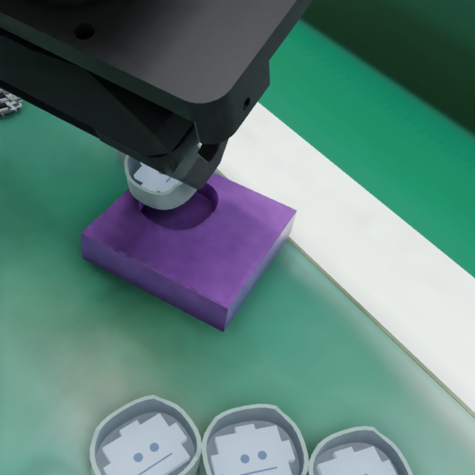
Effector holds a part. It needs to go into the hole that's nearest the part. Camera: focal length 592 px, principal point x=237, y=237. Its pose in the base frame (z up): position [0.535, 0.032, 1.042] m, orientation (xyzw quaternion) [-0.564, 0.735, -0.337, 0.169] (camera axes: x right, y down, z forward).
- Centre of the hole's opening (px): x=179, y=200
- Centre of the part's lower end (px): x=167, y=177
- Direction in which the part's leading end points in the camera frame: [-0.01, 0.53, 0.85]
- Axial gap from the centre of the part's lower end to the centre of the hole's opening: 6.0 mm
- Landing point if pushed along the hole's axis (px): x=166, y=189
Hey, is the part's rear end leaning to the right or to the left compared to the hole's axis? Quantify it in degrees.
Left, 7°
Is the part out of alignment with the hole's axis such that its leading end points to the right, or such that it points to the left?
Right
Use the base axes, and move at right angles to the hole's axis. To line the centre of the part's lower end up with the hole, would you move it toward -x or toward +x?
-x
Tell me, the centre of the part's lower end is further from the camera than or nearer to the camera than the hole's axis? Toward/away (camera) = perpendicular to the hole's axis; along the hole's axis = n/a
Further
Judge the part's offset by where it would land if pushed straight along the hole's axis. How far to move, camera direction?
5.4 mm toward the camera.
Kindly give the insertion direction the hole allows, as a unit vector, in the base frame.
[0.00, 0.00, -1.00]
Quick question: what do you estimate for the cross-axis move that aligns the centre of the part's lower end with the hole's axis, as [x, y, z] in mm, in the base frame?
[-6.6, -3.2, 0.0]
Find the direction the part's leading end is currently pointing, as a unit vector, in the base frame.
[0.16, -0.18, -0.97]
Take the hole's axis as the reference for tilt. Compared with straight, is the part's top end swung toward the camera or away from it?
The top end is swung toward the camera.
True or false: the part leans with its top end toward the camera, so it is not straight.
True
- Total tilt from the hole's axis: 14°
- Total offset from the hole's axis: 7.3 mm
